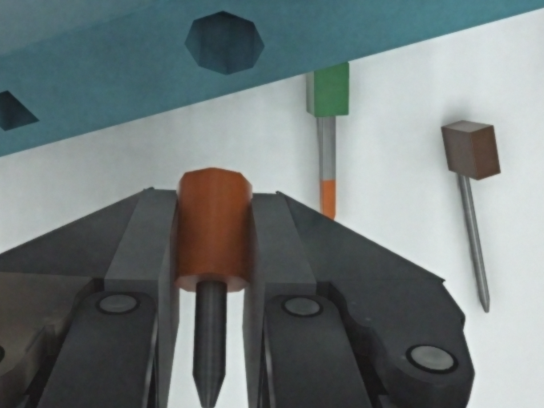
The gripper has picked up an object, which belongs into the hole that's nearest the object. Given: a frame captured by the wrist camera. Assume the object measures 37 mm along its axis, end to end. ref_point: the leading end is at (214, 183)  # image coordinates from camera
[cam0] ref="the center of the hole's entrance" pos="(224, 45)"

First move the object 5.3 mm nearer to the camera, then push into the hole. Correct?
No. Tilt the object's rear end 3° to the left and 10° nearer to the camera, pivoting on its leading end. Then make that move, and slide it straight in.

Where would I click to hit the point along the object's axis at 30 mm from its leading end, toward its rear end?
(209, 361)

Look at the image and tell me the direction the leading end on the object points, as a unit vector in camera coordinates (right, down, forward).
[-0.01, -0.93, 0.36]

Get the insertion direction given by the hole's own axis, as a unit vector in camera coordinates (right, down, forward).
[0.01, -0.86, 0.52]

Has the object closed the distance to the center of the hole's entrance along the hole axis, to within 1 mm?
no

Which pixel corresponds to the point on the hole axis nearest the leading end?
(215, 164)

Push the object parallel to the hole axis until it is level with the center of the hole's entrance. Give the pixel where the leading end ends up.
(223, 66)
